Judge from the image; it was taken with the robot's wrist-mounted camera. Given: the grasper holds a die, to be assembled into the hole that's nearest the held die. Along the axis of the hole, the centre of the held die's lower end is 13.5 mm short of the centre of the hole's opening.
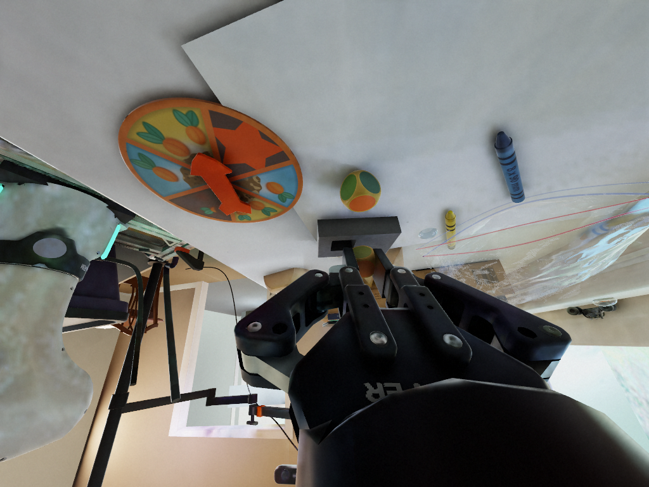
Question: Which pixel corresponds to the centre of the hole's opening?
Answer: x=342, y=245

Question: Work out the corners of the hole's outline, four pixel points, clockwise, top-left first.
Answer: x=332, y=240, x=356, y=239, x=352, y=249, x=330, y=251

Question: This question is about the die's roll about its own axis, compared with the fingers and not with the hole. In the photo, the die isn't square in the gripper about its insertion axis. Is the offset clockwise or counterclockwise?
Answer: Counterclockwise

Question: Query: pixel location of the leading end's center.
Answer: x=360, y=254

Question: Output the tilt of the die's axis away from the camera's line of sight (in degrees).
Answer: 35°

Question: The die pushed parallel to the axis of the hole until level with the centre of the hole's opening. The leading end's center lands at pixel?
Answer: x=358, y=240

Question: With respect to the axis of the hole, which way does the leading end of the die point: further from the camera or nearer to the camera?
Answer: further

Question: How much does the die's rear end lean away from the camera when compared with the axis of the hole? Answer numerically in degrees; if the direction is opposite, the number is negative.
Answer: -33

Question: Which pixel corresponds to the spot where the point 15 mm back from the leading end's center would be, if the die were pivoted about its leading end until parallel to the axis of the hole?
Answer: x=363, y=271

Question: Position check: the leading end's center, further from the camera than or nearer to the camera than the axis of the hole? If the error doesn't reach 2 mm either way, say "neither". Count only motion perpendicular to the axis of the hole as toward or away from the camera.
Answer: nearer

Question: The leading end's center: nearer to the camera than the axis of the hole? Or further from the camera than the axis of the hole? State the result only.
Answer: nearer
